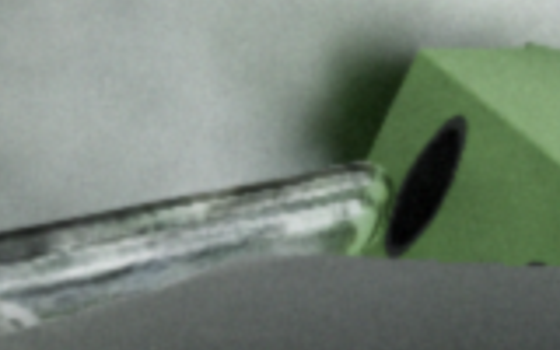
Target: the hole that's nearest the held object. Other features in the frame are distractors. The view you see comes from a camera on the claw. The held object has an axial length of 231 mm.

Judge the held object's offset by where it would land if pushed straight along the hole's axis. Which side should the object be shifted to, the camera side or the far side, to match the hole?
The far side, 4.1 mm.
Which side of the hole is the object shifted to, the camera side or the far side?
The camera side, 4.1 mm.
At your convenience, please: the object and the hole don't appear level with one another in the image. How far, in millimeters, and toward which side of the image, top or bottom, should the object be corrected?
Toward the top, 3.9 mm
